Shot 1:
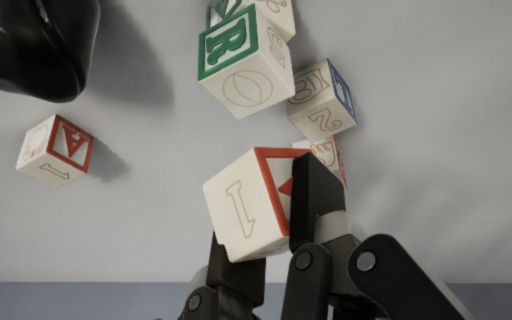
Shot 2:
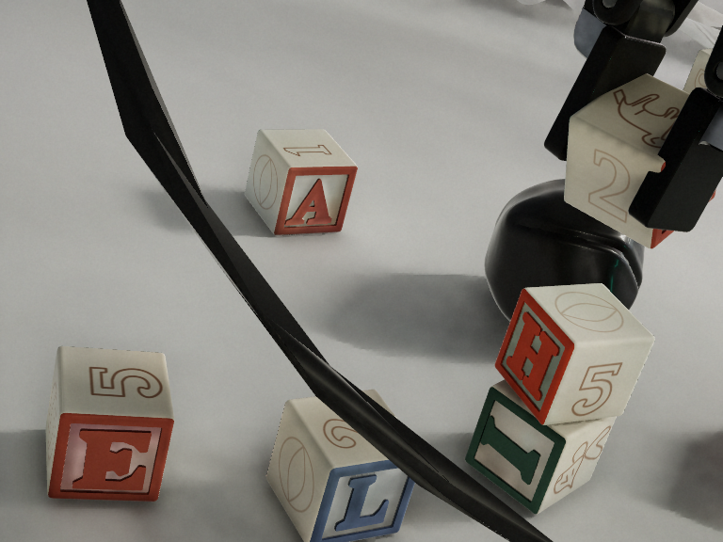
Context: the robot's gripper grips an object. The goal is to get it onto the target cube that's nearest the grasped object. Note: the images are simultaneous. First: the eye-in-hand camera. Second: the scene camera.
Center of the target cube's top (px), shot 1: [247, 89]
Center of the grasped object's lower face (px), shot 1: [256, 166]
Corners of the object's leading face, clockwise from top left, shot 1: [199, 184], [253, 145], [312, 147], [258, 182]
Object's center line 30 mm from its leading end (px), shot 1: [283, 246]
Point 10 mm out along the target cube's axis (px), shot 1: [248, 107]
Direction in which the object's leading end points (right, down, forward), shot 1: [-0.30, -0.90, 0.32]
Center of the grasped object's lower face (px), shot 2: [638, 200]
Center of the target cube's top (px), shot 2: [589, 311]
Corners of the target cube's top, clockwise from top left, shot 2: [520, 285], [602, 281], [658, 337], [574, 345]
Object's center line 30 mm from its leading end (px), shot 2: [647, 114]
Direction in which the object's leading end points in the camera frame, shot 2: [0.07, 0.72, 0.69]
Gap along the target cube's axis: 40 mm
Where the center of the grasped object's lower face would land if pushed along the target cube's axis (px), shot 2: [593, 315]
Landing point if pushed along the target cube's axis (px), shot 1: [251, 86]
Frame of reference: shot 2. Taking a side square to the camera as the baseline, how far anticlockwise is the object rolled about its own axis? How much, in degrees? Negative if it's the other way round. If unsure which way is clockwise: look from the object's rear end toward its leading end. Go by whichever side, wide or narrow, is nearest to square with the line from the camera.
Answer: -33
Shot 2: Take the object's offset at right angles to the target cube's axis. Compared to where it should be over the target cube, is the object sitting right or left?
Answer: right
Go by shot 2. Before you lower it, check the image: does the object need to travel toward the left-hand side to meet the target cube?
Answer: Yes
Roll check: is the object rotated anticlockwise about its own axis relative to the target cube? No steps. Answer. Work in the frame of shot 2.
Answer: Yes
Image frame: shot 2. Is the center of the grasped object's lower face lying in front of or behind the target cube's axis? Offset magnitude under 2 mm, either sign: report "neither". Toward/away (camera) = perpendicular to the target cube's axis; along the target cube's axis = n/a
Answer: neither
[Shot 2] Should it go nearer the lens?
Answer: No
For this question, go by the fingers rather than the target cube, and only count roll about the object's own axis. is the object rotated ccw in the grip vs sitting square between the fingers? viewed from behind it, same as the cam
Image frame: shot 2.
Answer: yes
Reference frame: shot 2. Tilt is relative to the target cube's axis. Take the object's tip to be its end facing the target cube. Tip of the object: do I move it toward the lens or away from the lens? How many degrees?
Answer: Toward the lens, 18°
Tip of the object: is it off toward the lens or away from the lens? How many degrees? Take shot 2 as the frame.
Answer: Away from the lens, 18°
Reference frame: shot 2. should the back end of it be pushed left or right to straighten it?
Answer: right
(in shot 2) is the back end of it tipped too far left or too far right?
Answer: left
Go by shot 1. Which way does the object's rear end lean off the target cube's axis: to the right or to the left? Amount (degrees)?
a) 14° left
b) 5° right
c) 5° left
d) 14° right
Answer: d
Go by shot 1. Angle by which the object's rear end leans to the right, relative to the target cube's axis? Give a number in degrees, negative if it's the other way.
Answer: +14
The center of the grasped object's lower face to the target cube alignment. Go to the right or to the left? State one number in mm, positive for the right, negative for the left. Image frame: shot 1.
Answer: -2
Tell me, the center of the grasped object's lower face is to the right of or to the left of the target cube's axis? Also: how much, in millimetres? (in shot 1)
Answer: Right, 2 mm
